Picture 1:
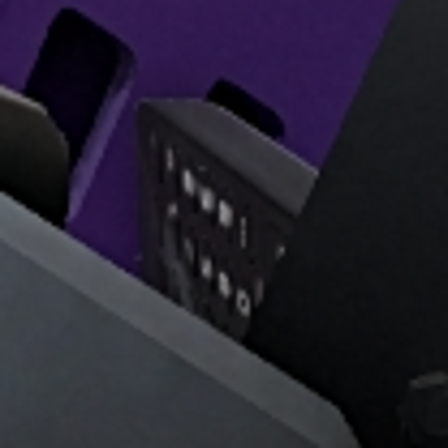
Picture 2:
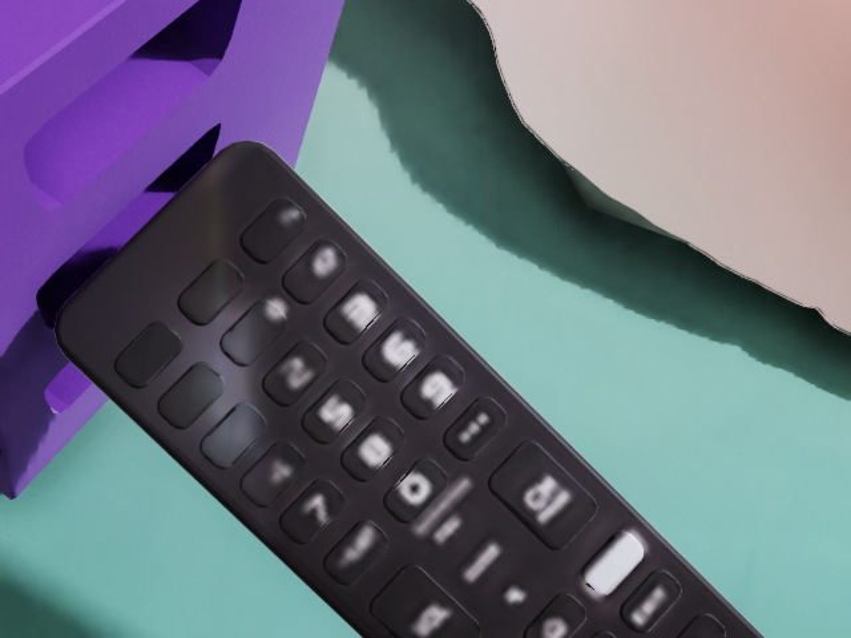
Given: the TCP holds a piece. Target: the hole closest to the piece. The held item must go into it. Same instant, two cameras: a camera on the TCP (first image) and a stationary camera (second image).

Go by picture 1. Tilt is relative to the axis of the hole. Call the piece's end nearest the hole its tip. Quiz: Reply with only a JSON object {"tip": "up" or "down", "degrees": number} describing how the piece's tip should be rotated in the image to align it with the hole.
{"tip": "down", "degrees": 8}
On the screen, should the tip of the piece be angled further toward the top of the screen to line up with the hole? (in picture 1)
No
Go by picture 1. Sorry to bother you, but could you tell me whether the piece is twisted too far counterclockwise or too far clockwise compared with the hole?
Counterclockwise
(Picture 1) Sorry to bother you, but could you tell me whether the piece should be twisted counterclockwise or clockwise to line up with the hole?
Clockwise
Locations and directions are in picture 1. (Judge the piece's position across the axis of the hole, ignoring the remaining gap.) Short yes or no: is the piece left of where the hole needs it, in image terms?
Yes
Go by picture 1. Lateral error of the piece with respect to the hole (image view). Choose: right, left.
Left
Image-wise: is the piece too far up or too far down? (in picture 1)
Too far up
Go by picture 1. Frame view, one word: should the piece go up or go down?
down
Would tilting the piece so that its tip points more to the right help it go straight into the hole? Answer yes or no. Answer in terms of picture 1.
yes
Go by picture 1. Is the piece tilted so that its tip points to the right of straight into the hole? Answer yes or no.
no
